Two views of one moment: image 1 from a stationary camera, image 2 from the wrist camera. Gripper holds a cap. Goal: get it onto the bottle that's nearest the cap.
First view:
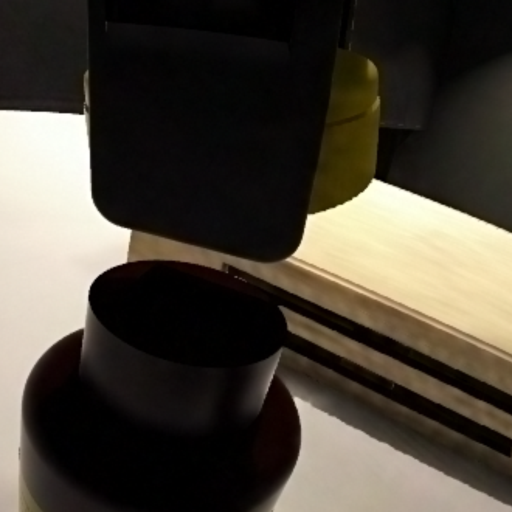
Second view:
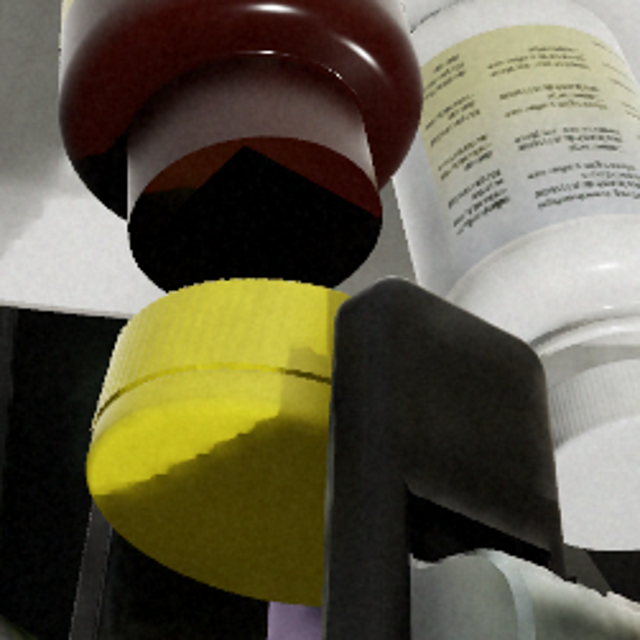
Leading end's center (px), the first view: [233, 158]
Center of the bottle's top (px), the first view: [190, 305]
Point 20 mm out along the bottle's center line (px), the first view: [216, 184]
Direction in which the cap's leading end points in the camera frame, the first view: [0.11, 0.86, 0.50]
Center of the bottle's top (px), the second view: [256, 229]
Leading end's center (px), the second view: [292, 392]
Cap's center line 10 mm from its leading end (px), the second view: [277, 477]
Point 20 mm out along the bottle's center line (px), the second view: [271, 363]
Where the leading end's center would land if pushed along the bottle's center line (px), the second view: [270, 227]
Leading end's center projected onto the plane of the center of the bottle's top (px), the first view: [200, 304]
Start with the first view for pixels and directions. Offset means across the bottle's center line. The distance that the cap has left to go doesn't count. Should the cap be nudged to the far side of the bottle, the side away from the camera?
No
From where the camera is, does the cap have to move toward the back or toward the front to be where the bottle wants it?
front
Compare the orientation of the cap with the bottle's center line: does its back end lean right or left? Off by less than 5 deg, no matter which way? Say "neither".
Left
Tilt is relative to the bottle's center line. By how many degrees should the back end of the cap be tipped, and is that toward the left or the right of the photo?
12.3°, toward the right.
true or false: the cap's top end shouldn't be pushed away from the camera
false
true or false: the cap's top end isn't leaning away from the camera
true
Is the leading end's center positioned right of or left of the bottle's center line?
Right
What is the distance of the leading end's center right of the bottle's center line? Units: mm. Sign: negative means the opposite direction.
1.6
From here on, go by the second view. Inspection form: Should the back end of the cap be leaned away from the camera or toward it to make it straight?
The back end should be leaned 1.7° toward the camera.
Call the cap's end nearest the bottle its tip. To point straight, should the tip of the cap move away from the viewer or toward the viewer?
away
